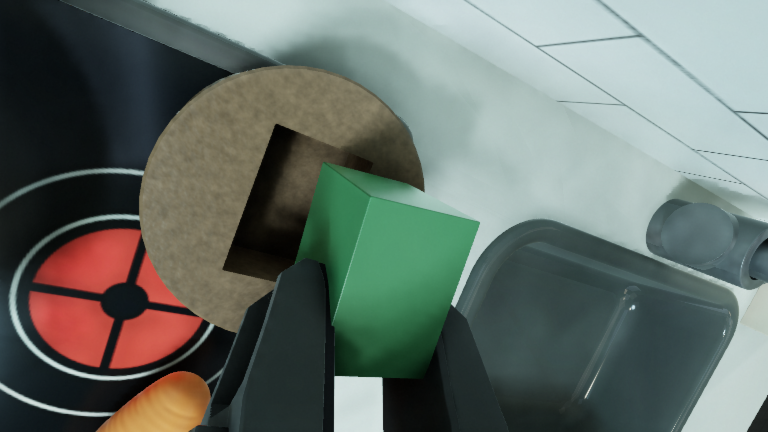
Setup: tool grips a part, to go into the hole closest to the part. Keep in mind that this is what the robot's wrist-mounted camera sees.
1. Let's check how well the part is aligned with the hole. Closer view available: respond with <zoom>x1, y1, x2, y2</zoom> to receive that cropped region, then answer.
<zoom>110, 12, 530, 432</zoom>
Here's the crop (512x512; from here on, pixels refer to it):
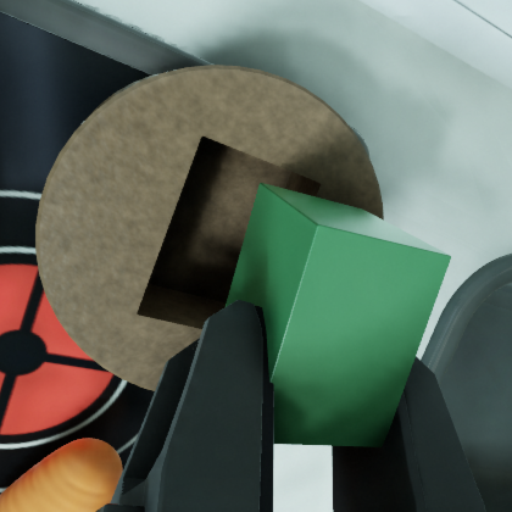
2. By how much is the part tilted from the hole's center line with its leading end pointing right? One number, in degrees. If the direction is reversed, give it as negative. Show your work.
Leading end at (290, 275)
30 mm back along its center line: (339, 330)
If it were straight, that would be at (339, 330)
The difference has a component of 0.5 px left
At about 5.2 px/mm, that's 0.5 / 5.2 = 0.1 mm
Its rear end leans asin(0.1 / 30) = 0° that way
Final answer: 0
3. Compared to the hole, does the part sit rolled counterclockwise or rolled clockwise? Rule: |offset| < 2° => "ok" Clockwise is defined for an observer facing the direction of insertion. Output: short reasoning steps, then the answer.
Across its leading end, its midline runs from (268, 349) to (314, 196)
Matched to the hole, that would run from (260, 348) to (321, 198)
So it's rolled about 6° counterclockwise
Final answer: counterclockwise
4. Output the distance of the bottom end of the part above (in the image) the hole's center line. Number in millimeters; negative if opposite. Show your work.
Leading end at (290, 275), hole at (231, 246)
Gap along the axis ≈ 2.0 mm
Pushed straight in, it lands at (287, 272)
Its miss has a component of 32.4 px down in the image
Scale that way ≈ 4.13 px/mm
Offset = 32.4 / 4.13 = 7.8 mm
Final answer: -7.8
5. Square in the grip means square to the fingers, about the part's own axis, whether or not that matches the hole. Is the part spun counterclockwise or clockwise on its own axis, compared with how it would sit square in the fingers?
counterclockwise
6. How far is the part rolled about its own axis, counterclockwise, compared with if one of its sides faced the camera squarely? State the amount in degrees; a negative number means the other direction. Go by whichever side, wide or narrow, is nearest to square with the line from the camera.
+35
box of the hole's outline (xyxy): [136, 135, 321, 341]
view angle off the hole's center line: 20°
